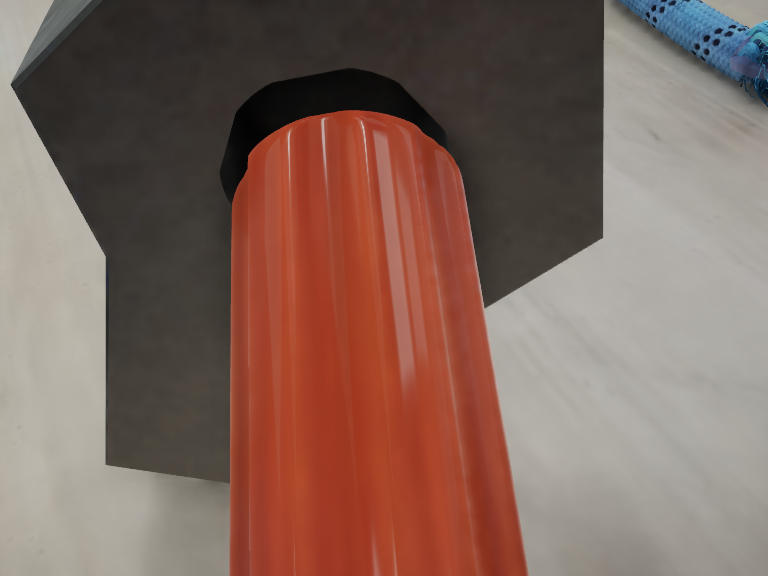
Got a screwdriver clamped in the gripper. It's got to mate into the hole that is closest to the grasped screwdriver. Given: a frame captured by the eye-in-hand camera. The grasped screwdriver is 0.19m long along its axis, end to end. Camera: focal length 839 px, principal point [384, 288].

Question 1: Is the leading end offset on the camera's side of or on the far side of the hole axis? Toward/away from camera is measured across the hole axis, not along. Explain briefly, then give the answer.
Leading end at [345, 170], hole at [336, 171]
Gap along the axis ≈ 10.2 mm
Pushed straight in, it lands at [343, 127]
Its miss has a component of 43.3 px towards the camera
Scale that way ≈ 5.89 px/mm
Offset = 43.3 / 5.89 = 7.4 mm
=> camera's side

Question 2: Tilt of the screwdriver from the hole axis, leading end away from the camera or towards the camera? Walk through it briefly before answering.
If it were straight, the screwdriver would be seen about 36° from end-on
It's seen about 51° from end-on
Its tail end leans 51 - 36 = 15° away from the camera, so its leading end points towards the camera
=> towards

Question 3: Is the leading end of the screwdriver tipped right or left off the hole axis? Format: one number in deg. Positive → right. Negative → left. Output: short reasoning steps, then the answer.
Leading end at [345, 170]
30 mm back along its center line: [362, 380]
If it were straight, that would be at [352, 338]
The difference has a component of 9.1 px right
At about 9.21 px/mm, that's 9.1 / 9.21 = 1.0 mm
Its tail end leans asin(1.0 / 30) = 2° that way, so its leading end points left
=> -2

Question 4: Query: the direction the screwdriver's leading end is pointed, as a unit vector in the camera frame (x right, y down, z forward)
[-0.09, -0.86, 0.51]
